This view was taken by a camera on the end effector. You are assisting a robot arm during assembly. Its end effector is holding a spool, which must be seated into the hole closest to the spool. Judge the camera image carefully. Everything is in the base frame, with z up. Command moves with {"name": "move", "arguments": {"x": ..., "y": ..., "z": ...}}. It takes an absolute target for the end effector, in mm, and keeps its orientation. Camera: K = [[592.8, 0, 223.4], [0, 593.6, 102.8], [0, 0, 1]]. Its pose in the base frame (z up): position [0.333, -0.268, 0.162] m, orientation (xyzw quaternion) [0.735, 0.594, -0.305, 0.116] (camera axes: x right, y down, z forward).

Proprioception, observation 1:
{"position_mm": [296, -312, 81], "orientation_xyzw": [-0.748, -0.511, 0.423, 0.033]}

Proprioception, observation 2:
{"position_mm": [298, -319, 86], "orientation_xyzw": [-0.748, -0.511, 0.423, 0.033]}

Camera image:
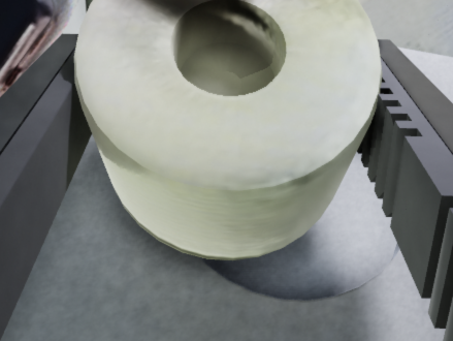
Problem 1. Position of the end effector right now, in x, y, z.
[298, -319, 86]
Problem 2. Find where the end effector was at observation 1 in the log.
[296, -312, 81]
